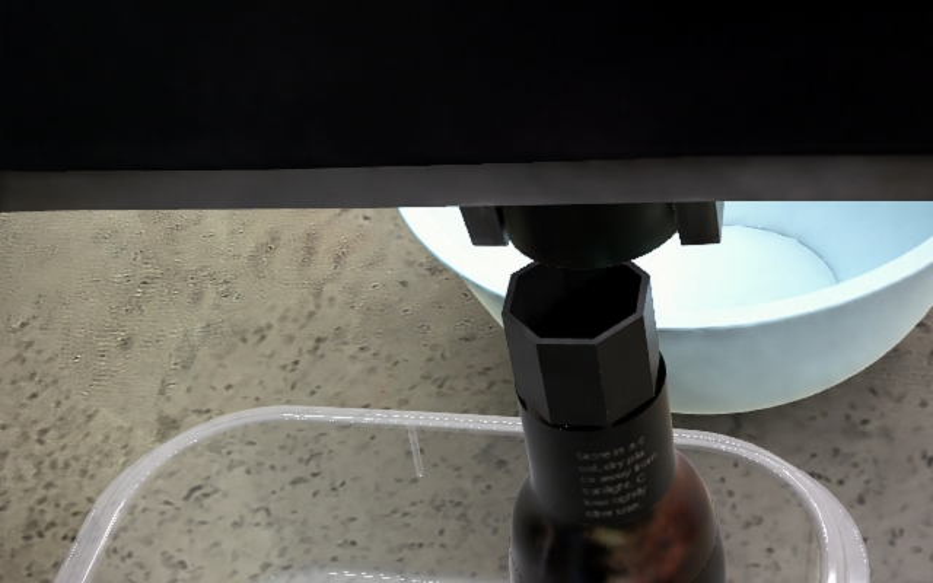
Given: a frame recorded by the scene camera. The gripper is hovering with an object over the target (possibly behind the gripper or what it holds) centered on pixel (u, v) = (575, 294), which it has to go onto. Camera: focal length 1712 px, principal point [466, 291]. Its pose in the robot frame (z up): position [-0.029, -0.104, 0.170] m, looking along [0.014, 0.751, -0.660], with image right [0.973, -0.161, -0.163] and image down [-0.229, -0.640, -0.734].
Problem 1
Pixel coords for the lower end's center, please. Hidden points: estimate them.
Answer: [596, 217]
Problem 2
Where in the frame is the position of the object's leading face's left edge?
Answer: [505, 230]
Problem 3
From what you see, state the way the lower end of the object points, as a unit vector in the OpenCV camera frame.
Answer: [0.15, 0.80, 0.58]
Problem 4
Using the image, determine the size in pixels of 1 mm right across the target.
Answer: 5.3
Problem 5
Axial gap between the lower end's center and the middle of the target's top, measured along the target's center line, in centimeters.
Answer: 1.16 cm
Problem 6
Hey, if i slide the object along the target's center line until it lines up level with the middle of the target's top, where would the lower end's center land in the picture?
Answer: [603, 263]
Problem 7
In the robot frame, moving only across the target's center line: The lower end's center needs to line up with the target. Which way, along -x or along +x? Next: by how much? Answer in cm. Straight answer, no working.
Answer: 0.68 cm -x
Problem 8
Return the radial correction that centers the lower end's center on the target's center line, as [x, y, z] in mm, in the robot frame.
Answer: [-6.8, -6.8, 0.0]
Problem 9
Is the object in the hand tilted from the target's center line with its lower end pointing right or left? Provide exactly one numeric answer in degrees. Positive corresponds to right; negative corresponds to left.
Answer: -1
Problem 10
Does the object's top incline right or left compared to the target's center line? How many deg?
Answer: 1° right
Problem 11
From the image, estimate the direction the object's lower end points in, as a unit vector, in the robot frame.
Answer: [-0.03, -0.10, -0.99]
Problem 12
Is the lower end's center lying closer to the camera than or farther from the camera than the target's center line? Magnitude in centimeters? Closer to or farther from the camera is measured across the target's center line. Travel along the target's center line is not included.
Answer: 0.75 cm farther
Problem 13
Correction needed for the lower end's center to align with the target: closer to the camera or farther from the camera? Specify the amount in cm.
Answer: 0.75 cm closer
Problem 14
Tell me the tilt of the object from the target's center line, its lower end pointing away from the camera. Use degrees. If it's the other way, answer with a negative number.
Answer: -6
